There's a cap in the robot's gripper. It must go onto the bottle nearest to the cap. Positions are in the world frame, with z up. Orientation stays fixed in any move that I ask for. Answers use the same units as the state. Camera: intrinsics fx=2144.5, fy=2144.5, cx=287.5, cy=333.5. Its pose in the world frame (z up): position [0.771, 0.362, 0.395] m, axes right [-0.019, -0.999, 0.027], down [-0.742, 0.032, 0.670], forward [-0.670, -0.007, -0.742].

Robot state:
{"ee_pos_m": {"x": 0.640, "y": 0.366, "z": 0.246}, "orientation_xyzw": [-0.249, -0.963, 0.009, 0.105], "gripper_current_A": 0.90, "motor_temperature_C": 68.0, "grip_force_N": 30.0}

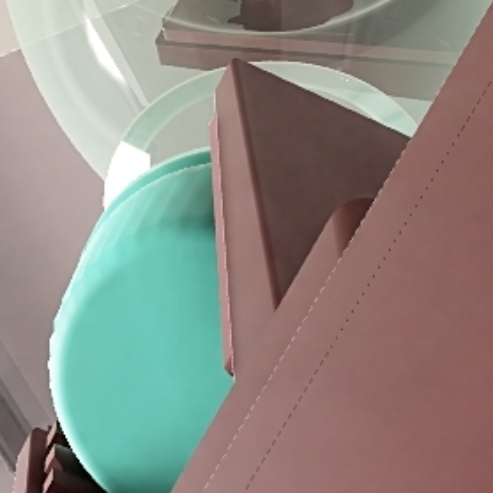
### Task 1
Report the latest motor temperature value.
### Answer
68.0 C

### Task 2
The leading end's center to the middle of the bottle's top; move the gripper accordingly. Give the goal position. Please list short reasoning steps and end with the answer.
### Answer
Now at {"x": 0.640, "y": 0.366, "z": 0.246}
Move by {"x": -0.001, "y": -0.002, "z": -0.016}
x: 0.640 - 0.001 = 0.639
y: 0.366 - 0.002 = 0.364
z: 0.246 - 0.016 = 0.230
Answer: {"x": 0.639, "y": 0.364, "z": 0.230}
